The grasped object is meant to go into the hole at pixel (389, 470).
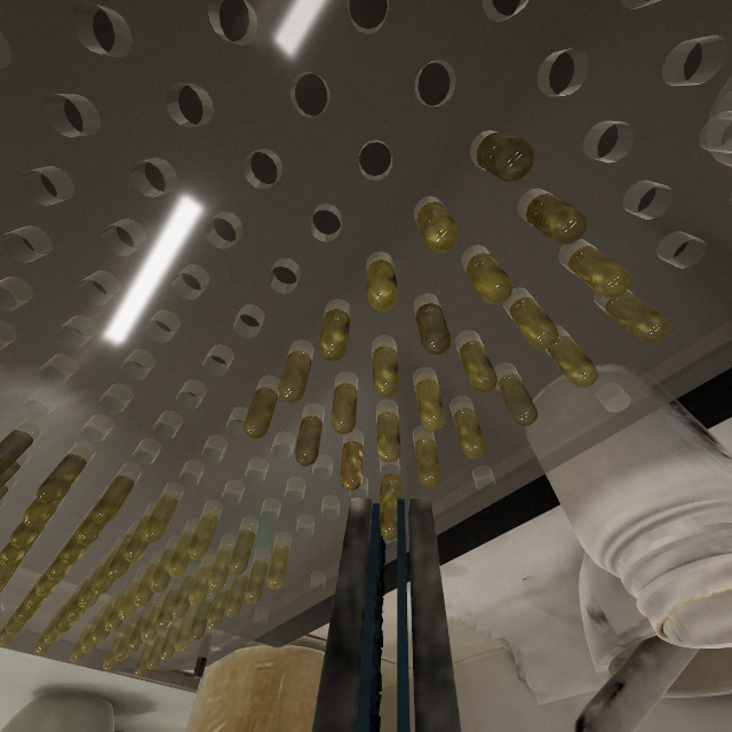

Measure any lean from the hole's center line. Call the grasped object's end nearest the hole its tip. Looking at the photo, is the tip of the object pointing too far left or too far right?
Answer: It's pointing too far right.
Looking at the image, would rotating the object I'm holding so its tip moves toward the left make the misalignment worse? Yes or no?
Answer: No
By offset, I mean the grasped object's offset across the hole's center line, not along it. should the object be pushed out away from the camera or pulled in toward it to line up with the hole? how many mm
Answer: pushed out away from the camera, 5.4 mm
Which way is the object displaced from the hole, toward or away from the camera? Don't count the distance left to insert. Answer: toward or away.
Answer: toward
